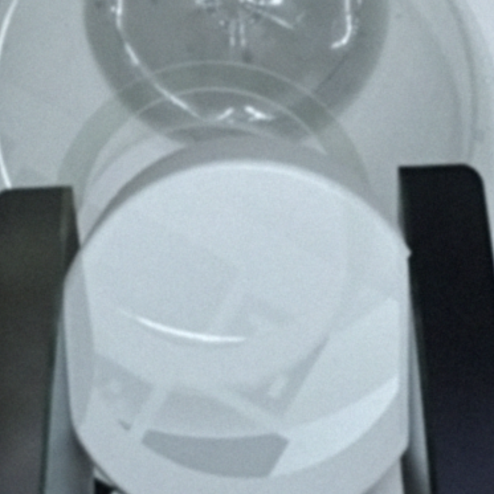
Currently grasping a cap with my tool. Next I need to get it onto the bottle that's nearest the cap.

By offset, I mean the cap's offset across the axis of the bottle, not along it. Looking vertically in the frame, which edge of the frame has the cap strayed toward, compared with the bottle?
The bottom edge

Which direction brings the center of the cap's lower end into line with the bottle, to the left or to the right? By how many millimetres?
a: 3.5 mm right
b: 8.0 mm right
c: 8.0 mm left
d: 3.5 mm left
d

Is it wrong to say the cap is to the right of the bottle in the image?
No
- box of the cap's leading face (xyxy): [72, 135, 419, 478]
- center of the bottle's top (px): [212, 225]

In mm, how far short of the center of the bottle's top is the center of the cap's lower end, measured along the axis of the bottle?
Can't tell exactly from nearly end-on: roughly 23 to 45 mm. A look from the side would settle it.
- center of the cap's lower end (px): [246, 308]
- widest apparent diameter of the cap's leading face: 347 px
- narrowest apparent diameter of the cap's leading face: 340 px
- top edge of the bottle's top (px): [211, 62]
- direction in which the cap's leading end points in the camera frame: [0.00, -0.08, 1.00]

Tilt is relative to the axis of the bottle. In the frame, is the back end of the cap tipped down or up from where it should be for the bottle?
up

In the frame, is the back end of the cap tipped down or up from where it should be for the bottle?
up
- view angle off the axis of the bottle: 11 degrees
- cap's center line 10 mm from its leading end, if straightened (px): [245, 337]
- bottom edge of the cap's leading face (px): [246, 478]
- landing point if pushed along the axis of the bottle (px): [247, 232]
